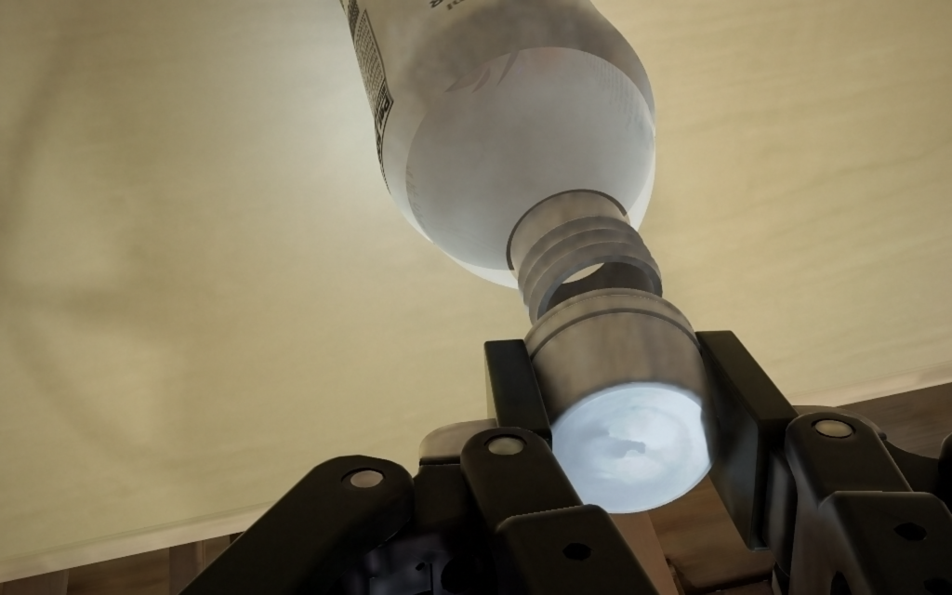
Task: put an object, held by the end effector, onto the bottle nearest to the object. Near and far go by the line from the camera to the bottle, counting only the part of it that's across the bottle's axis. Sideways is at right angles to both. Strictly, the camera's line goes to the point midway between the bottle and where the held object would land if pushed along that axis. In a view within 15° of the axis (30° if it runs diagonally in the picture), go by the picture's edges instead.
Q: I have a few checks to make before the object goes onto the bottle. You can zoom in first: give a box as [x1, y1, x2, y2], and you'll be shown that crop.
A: [470, 230, 790, 550]
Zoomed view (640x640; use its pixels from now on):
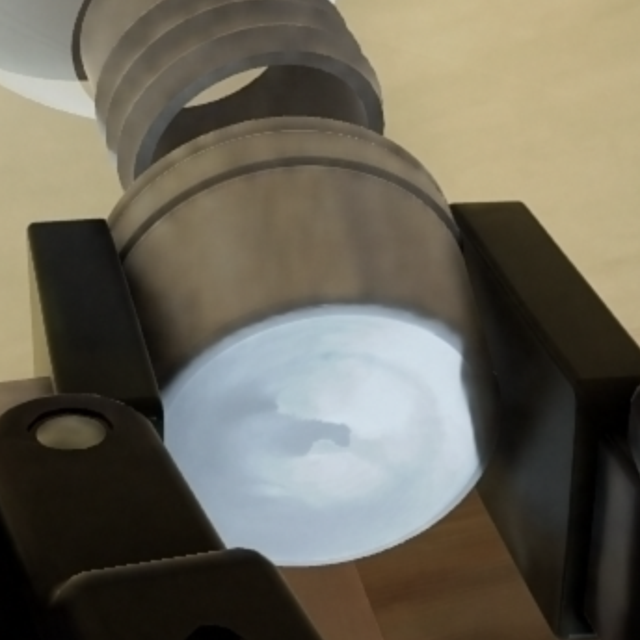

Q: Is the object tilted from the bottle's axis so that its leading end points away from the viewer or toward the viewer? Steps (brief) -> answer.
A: If it were straight, the object would be seen about 48° from end-on
It's seen about 39° from end-on
Its back end leans 48 - 39 = 9° toward the viewer, so its leading end points away from the viewer
Final answer: Away

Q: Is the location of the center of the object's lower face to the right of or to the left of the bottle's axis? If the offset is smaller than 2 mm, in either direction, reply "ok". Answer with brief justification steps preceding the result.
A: Leading end at [272, 265], bottle at [259, 155]
Gap along the axis ≈ 13.9 mm
Pushed straight on, it lands at [227, 167]
Its miss has a component of 34.5 px to the left
Scale that way ≈ 10.5 px/mm
Offset = 34.5 / 10.5 = 3.3 mm
Final answer: Left

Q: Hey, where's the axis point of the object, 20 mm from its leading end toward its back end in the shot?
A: [314, 416]

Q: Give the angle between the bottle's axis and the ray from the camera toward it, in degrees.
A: 45 degrees

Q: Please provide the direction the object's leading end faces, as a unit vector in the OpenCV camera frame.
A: [-0.05, -0.56, 0.83]

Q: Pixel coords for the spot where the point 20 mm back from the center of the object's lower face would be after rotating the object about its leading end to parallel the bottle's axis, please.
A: [349, 430]

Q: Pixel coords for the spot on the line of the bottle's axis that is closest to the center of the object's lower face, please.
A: [307, 253]

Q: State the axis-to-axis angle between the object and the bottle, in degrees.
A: 11 degrees
